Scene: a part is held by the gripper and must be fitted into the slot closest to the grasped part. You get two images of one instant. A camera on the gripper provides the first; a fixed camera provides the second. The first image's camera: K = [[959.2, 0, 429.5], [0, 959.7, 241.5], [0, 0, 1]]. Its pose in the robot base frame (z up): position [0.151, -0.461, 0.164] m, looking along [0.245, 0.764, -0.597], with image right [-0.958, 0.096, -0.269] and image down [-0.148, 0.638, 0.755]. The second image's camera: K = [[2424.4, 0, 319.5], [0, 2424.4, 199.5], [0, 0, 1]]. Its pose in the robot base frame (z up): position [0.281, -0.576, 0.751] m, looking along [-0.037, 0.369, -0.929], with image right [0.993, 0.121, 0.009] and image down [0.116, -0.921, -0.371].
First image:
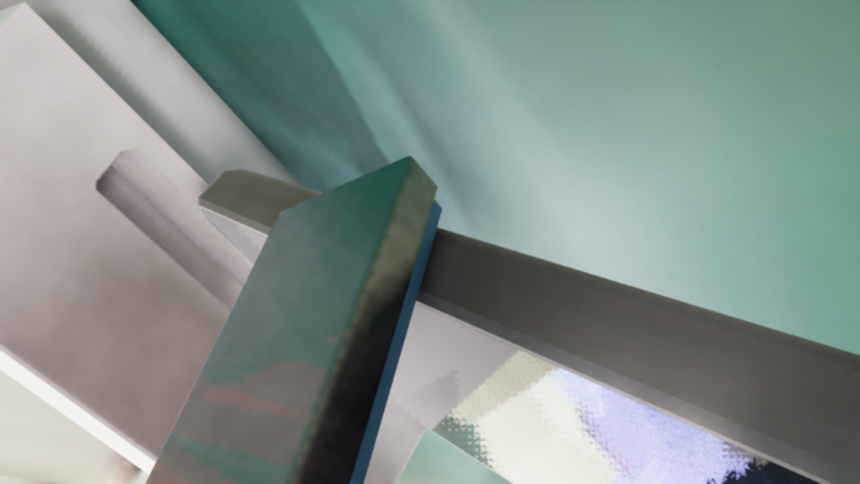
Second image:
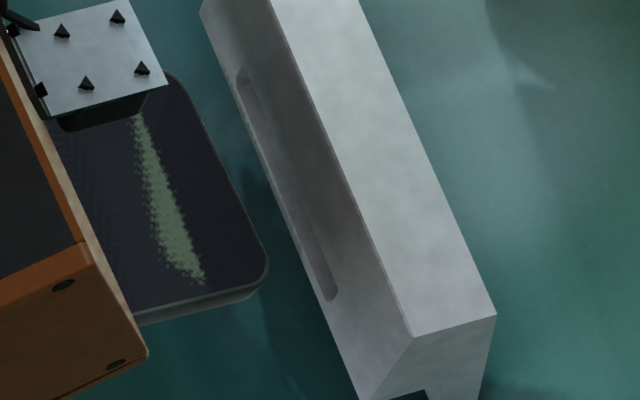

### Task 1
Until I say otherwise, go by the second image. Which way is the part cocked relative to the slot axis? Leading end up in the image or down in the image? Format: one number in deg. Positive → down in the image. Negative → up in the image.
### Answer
1

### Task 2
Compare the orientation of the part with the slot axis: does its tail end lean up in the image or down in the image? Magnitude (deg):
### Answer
up, 1°

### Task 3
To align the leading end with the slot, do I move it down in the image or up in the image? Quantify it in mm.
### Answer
down, 6.6 mm

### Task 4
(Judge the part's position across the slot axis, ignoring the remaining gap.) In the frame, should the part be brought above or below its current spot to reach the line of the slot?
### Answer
Below

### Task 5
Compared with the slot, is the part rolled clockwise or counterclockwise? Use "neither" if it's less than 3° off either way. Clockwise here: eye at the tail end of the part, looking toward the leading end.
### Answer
neither

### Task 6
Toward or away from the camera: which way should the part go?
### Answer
Toward the camera

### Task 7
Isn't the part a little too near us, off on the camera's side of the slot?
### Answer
No

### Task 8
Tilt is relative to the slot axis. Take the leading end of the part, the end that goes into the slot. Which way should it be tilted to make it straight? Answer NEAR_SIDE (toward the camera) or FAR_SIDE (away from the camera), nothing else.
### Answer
NEAR_SIDE

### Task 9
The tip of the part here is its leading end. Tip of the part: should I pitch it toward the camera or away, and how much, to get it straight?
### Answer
Toward, 14°
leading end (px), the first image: (324, 302)
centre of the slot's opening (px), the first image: (243, 286)
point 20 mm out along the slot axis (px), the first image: (296, 293)
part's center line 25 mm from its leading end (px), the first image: (379, 330)
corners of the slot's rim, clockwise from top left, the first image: (129, 140), (363, 366), (337, 408), (91, 186)
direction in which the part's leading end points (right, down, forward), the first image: [-0.52, -0.17, 0.84]
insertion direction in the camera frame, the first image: [-0.69, -0.04, 0.72]
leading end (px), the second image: (220, 177)
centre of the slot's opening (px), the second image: (285, 183)
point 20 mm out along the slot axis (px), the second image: (226, 198)
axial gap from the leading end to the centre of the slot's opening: 17.5 mm
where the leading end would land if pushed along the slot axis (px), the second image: (271, 165)
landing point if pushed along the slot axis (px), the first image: (278, 295)

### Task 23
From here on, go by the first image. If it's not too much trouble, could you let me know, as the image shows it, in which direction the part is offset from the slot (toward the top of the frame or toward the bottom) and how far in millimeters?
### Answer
Toward the bottom of the frame, 1.1 mm

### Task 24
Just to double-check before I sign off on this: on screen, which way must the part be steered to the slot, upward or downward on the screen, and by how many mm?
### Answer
Upward, 1.1 mm

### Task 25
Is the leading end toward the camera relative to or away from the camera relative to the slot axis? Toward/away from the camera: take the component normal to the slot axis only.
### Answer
away
